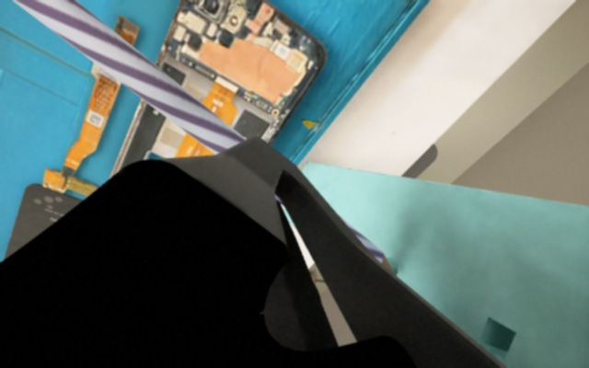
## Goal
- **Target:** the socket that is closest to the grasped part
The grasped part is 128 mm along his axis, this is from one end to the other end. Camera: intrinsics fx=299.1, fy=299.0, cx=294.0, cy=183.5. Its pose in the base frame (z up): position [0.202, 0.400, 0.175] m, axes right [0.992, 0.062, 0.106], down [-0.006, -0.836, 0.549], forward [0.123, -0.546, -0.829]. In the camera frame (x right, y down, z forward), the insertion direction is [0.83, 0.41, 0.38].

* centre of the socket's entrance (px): (387, 270)
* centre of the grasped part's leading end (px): (390, 273)
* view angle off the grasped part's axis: 45 deg
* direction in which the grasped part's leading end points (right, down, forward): [0.72, 0.59, 0.37]
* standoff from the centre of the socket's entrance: 3 mm
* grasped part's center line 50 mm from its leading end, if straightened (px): (253, 215)
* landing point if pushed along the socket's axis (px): (396, 275)

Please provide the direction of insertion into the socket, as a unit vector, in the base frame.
[0.87, -0.50, 0.00]

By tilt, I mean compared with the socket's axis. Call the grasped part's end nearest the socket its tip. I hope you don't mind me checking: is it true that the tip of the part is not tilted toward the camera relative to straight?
Yes

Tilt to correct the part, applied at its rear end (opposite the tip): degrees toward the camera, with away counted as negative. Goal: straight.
-2°

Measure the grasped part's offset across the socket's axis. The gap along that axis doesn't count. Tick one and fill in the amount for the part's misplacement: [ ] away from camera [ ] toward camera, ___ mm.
Toward camera, 4 mm

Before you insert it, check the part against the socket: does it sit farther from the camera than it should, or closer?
Closer

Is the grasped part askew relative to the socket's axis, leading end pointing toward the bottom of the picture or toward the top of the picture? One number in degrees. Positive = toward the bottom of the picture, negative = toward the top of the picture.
+12

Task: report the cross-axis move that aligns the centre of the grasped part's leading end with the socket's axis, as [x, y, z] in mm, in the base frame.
[-1.0, -1.8, -4.0]

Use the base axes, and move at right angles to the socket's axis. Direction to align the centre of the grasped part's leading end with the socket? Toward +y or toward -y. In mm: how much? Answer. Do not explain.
-y, 2 mm

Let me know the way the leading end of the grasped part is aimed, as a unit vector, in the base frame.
[0.76, -0.65, 0.09]
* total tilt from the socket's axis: 12 deg
